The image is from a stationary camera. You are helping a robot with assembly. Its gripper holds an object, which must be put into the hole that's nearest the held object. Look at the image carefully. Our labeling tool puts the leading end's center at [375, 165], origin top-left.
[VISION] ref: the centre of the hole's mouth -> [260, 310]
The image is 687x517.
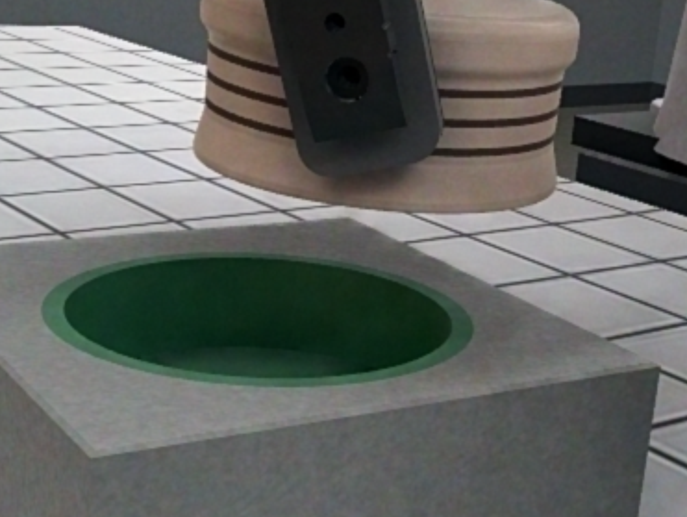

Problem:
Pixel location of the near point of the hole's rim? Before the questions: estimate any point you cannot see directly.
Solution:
[248, 377]
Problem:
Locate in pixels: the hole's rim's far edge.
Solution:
[269, 258]
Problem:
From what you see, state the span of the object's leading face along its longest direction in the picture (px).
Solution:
363 px
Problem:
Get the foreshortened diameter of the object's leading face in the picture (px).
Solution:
81 px
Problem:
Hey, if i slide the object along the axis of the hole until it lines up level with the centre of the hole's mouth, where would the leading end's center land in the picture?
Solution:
[366, 289]
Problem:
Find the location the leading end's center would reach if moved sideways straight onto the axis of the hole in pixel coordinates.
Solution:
[266, 179]
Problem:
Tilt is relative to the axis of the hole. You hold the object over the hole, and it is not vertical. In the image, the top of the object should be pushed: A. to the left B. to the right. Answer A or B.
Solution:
A
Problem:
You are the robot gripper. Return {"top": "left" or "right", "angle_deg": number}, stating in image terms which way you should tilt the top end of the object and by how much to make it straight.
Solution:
{"top": "left", "angle_deg": 2}
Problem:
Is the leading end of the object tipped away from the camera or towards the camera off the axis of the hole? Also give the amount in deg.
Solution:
Away, 1 degree
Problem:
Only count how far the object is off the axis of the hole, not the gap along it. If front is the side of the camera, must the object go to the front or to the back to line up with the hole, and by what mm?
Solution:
To the front, 16.7 mm.
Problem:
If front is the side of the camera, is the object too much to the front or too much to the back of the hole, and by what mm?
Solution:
Too much to the back, 16.7 mm.
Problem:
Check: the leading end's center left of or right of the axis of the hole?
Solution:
Right
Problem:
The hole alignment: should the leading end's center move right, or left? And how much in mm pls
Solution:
Left, 18.6 mm
